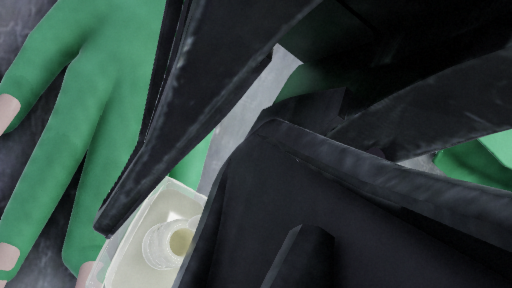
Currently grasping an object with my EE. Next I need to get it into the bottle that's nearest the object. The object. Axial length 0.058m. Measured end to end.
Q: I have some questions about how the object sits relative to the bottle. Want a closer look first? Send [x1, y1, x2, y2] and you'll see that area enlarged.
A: [120, 178, 230, 288]
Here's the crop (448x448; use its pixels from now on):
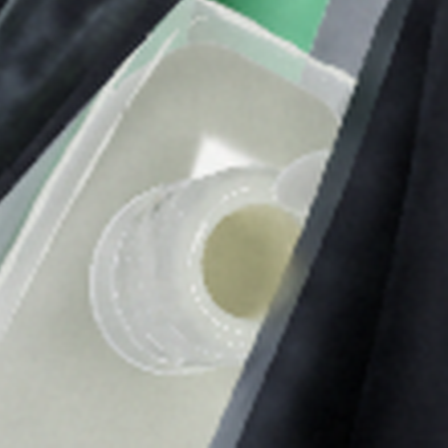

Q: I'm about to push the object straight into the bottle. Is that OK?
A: No. Tilt the object's tail end 6.6° up in the image, pivoting on its leading end. Shift the object 3.7 mm down in the image. Then guide it straight in.

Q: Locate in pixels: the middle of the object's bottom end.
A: [293, 183]

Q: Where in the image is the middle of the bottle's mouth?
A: [258, 260]

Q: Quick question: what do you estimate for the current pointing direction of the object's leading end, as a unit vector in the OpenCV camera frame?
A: [-0.52, 0.14, 0.84]

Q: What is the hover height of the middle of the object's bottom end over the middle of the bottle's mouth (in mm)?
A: 8.2 mm

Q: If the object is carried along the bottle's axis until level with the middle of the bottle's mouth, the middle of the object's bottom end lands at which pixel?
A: [242, 199]

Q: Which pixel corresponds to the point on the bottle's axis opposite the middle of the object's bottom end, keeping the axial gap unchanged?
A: [310, 247]
